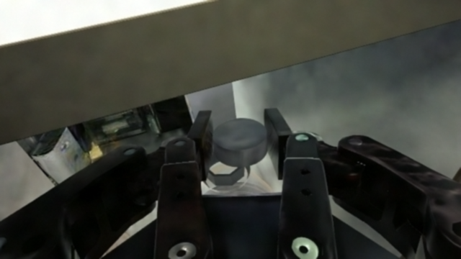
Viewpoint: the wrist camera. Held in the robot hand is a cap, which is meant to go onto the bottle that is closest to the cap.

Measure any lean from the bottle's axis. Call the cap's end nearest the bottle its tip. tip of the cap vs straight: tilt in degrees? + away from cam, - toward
-6°
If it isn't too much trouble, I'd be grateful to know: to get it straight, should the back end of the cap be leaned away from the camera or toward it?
Toward
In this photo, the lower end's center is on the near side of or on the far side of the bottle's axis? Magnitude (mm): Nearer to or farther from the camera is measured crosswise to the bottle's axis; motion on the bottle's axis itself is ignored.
far side, 2.5 mm
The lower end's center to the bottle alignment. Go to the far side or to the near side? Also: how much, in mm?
near side, 2.5 mm
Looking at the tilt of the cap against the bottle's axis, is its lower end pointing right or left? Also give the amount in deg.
left, 2°
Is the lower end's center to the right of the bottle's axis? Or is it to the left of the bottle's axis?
right
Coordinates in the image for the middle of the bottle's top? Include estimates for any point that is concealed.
[223, 160]
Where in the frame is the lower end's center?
[240, 149]
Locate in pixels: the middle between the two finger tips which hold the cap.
[239, 125]
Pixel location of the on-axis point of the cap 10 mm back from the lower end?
[239, 134]
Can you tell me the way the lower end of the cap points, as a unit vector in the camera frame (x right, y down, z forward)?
[0.09, 0.82, 0.57]
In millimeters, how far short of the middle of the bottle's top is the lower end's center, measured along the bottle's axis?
3.5 mm
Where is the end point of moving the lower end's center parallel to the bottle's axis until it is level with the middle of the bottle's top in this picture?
[241, 154]
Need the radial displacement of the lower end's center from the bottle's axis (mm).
10.2 mm
